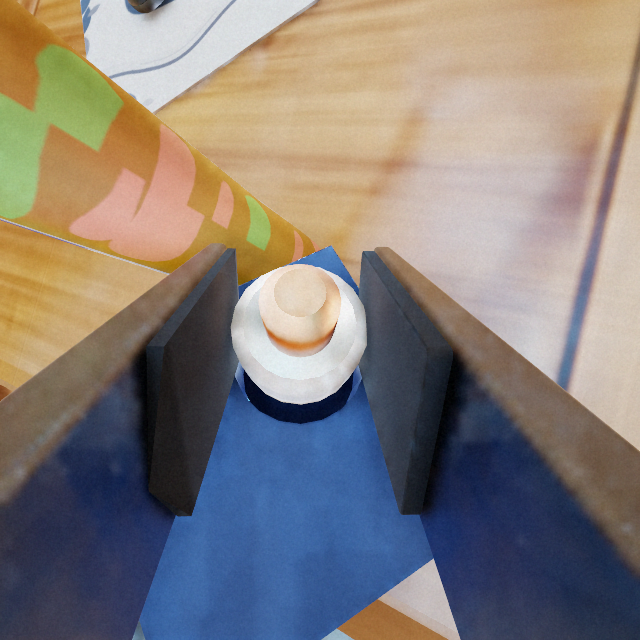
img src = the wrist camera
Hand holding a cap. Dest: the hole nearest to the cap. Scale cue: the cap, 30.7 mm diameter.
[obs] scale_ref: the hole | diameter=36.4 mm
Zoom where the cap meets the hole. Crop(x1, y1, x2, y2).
crop(140, 210, 390, 460)
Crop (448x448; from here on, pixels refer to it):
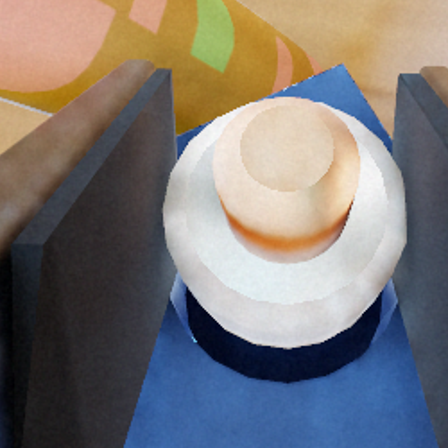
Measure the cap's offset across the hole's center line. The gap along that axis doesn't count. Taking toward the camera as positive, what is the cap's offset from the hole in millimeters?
-1.6 mm
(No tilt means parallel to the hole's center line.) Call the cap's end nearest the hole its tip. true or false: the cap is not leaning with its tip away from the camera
false
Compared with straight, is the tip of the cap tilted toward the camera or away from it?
The tip is tilted 3° away from the camera.
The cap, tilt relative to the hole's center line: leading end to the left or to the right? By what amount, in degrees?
right, 1°
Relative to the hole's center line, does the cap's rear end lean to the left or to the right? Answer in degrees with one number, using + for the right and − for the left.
-1
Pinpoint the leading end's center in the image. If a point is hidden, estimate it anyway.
(287, 243)
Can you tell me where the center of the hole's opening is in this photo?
(286, 260)
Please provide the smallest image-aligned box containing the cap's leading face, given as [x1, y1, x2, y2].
[184, 149, 388, 347]
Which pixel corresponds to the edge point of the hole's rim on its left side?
(167, 255)
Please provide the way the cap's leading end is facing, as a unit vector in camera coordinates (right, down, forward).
[-0.05, 0.33, 0.94]
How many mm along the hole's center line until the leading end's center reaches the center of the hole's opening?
3.9 mm
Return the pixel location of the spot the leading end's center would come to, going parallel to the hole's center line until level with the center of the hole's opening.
(286, 250)
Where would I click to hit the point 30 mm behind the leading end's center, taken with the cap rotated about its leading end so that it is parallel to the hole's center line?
(291, 159)
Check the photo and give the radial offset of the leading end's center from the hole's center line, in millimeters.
1.6 mm
